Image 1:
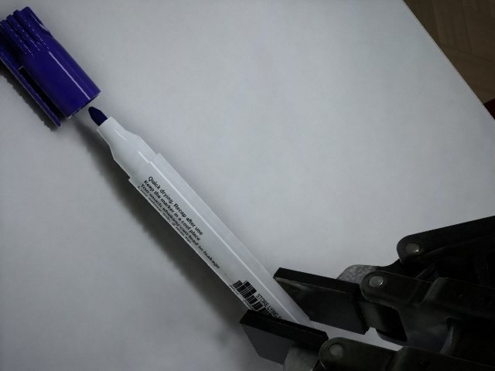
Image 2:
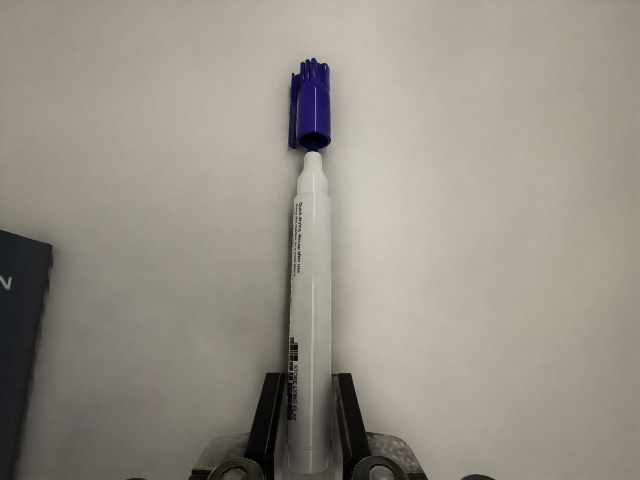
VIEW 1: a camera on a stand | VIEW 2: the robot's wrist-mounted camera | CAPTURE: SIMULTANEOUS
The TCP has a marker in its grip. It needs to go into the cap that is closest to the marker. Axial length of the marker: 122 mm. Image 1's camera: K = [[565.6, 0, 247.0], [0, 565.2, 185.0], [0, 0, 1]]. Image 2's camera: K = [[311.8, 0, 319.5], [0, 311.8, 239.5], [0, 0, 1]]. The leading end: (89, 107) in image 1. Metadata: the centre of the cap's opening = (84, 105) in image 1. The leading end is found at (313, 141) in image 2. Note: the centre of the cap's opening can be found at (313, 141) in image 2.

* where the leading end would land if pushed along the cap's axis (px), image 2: (313, 138)
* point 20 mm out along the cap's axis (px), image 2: (313, 182)
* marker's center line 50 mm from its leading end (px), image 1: (183, 209)
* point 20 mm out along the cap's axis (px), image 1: (121, 148)
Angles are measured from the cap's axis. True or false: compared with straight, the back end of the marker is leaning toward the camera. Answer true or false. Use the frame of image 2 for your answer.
true
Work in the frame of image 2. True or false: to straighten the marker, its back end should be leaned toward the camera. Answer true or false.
false
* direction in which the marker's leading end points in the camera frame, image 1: [-0.66, -0.74, -0.17]
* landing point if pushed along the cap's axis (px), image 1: (86, 103)
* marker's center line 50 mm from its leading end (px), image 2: (311, 250)
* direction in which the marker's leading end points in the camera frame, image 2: [0.01, -0.95, 0.32]
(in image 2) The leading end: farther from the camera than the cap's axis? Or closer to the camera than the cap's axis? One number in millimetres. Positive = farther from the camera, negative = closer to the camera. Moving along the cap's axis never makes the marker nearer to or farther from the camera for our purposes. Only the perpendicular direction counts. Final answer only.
-2.0
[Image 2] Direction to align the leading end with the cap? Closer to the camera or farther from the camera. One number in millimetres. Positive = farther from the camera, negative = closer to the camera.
+2.0
